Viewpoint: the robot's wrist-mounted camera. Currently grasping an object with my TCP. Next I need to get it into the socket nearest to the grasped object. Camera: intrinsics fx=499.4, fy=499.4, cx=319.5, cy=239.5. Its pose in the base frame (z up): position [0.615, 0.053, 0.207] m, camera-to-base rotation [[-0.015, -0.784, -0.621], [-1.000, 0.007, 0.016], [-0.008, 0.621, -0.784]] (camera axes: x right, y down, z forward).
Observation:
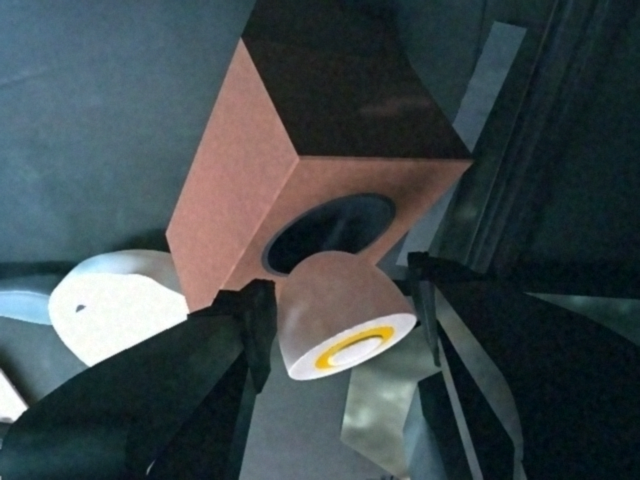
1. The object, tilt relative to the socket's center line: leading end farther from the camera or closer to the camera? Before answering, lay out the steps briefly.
If it were straight, the object would be seen about 66° from end-on
It's seen about 65° from end-on
Its tail end leans 66 - 65 = 1° closer to the camera, so its leading end points farther from the camera
So: farther
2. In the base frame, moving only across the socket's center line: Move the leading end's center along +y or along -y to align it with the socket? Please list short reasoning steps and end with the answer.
Move right ≈ 7.1 mm, along [0.31, -0.91, -0.27]
Move farther from the camera ≈ -0.7 mm, along [-0.87, -0.16, -0.47]
y: 7.1 × -0.91 + -0.7 × -0.16 = -6.3 mm
So: -y
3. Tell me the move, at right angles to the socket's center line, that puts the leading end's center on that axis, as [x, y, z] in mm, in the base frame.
[2.8, -6.4, -1.6]
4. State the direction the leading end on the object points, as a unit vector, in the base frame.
[0.36, 0.38, -0.85]
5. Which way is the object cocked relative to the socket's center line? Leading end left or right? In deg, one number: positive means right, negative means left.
0
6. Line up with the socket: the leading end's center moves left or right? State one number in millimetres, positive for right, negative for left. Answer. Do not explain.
7.1
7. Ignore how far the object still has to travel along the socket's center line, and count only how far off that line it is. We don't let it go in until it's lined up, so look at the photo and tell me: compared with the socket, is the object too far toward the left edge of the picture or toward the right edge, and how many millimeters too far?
Toward the left edge, 7.1 mm
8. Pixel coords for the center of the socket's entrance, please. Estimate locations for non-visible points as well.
(330, 238)
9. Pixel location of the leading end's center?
(313, 259)
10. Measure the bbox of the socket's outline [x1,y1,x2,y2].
[267, 197, 389, 274]
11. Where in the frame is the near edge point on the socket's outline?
(318, 209)
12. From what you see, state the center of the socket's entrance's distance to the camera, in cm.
14.8 cm
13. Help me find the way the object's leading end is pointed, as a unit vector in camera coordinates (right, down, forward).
[-0.38, -0.81, 0.45]
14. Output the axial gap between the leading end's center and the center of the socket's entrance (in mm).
3.6
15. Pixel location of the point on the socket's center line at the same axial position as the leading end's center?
(335, 248)
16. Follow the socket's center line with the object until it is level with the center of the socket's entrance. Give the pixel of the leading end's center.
(308, 249)
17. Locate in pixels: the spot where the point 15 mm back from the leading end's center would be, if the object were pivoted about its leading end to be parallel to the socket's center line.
(333, 304)
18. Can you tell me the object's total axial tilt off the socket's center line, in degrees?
2
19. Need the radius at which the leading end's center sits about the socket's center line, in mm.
7.1
